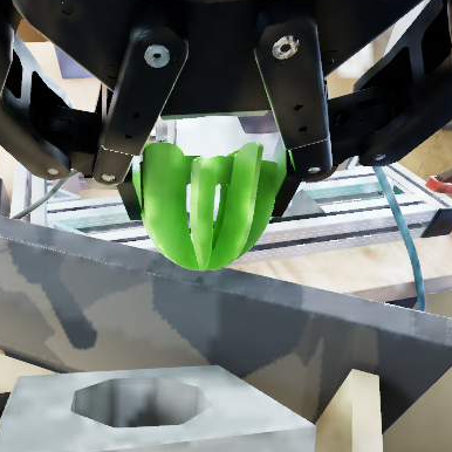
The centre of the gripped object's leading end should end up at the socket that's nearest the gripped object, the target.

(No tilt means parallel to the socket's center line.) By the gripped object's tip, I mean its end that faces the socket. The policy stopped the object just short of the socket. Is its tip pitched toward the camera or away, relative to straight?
Its tip is pitched away from the camera.
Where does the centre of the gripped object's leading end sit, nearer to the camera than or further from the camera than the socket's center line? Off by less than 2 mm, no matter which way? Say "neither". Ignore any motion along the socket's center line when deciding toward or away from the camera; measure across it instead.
Further
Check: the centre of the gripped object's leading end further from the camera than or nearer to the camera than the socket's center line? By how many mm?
Further, 25 mm
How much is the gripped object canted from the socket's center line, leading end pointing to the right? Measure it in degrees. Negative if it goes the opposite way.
0
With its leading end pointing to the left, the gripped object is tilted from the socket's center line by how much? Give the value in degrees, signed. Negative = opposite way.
0
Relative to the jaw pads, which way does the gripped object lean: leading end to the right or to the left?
Left
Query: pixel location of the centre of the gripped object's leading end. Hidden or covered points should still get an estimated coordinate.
(201, 269)
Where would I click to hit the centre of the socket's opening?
(140, 397)
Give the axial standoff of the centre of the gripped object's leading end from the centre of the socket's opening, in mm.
54 mm
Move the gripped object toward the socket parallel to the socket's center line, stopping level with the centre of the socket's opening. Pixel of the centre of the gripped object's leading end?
(196, 381)
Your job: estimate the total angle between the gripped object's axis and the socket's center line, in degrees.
14°
